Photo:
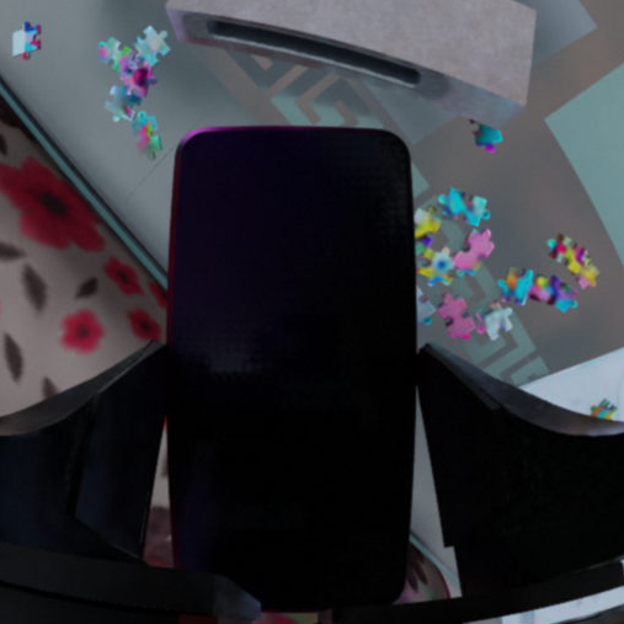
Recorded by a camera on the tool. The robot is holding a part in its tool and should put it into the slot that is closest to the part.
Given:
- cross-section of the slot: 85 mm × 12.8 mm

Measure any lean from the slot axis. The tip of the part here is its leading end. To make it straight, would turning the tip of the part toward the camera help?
Yes

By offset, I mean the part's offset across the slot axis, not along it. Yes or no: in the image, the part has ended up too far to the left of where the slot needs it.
No

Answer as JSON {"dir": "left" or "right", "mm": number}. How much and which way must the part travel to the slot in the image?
{"dir": "left", "mm": 4.1}

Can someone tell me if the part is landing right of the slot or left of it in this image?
It's landing right of it.

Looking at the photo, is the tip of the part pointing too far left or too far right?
It's pointing too far left.
